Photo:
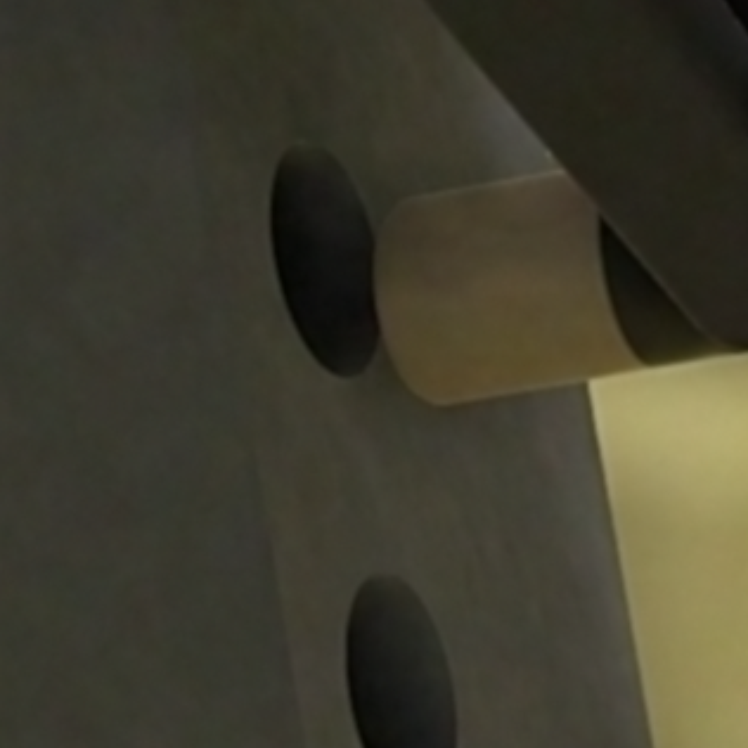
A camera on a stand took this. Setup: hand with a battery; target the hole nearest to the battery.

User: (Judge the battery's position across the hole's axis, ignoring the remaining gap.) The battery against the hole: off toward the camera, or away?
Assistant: away

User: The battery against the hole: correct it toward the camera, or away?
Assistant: toward the camera

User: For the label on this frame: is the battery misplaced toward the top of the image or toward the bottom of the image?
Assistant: Bottom

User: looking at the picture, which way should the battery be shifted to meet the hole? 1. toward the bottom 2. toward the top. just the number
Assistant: 2

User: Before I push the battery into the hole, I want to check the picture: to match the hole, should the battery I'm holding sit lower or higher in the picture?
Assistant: higher

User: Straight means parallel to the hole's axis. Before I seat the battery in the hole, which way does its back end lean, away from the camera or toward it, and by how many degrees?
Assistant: Away from the camera, by 2.0 degrees.

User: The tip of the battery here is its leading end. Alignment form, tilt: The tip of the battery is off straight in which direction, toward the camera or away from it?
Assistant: The tip is off straight by 2.0° toward the camera.

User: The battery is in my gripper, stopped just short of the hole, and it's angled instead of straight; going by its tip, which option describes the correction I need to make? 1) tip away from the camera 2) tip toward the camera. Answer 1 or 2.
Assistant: 1

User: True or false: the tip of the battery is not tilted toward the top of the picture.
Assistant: False

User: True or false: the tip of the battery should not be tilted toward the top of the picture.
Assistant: True
